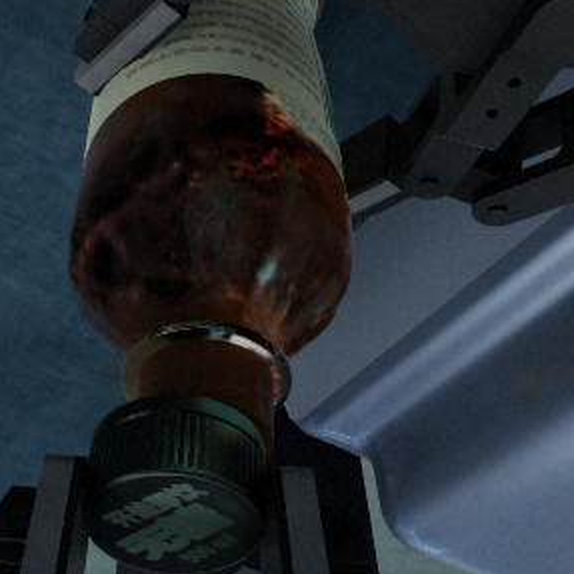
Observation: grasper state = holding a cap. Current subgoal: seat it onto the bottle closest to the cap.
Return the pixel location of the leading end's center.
[176, 451]

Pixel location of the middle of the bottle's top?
[203, 443]

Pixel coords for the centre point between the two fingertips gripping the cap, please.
[174, 526]

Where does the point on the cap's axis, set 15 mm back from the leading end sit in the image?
[175, 524]

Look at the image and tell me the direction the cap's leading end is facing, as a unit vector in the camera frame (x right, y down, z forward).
[0.09, -0.64, 0.76]

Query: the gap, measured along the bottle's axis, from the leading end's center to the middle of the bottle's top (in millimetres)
3.2 mm

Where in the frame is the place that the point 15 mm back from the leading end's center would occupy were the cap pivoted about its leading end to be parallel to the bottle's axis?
[175, 528]

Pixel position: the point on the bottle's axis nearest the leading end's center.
[203, 458]

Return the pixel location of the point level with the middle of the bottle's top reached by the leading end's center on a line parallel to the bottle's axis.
[177, 436]

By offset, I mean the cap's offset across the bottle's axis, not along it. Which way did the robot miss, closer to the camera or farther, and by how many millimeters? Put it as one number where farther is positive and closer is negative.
-2.1 mm

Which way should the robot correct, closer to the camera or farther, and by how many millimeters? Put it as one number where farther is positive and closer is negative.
+2.1 mm

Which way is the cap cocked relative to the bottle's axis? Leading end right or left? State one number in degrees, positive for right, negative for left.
0

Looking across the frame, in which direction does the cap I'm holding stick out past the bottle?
To the left.

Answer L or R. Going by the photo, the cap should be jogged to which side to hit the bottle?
R

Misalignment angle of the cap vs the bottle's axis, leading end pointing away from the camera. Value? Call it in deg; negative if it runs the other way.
4

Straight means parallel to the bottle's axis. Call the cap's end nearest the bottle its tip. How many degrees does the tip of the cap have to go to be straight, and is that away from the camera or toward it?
4°, toward the camera
